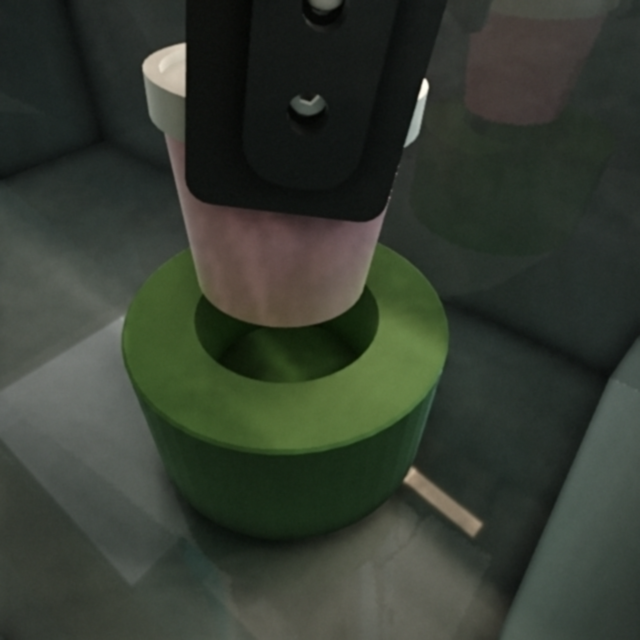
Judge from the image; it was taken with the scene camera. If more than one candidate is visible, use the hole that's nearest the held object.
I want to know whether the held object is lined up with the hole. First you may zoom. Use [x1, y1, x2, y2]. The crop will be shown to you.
[180, 140, 490, 450]
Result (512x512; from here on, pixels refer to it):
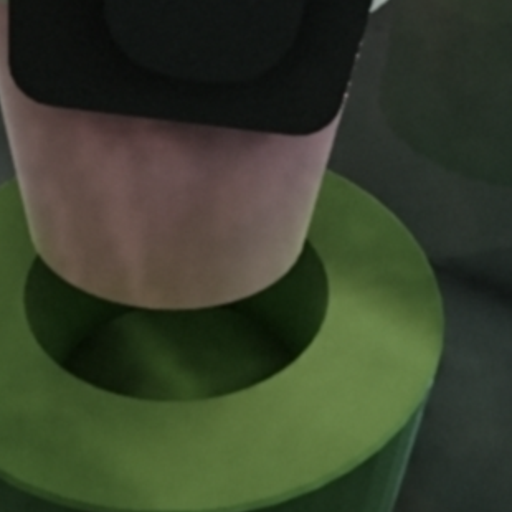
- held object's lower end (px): (169, 219)
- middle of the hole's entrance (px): (177, 282)
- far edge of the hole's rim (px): (174, 190)
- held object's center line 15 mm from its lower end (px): (172, 137)
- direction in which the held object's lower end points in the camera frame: [-0.08, 0.76, 0.65]
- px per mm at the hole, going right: 6.0
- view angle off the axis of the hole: 47°
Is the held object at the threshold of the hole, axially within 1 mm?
no
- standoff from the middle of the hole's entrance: 9.5 mm
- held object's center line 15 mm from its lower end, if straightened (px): (166, 140)
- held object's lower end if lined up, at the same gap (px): (176, 238)
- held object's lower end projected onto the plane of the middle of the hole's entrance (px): (171, 263)
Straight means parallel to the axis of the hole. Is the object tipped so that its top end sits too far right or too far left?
right
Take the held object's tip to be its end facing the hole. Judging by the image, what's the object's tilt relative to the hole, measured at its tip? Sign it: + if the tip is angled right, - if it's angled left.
-3°
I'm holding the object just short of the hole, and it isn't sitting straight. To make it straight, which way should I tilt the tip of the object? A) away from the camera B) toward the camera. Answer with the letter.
A
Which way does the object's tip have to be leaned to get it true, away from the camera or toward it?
Away
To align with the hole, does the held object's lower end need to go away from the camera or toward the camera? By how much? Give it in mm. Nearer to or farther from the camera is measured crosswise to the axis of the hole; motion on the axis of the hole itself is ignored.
toward, 4.7 mm
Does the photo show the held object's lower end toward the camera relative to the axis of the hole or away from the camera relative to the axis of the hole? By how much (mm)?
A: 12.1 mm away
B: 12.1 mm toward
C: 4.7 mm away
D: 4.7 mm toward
C
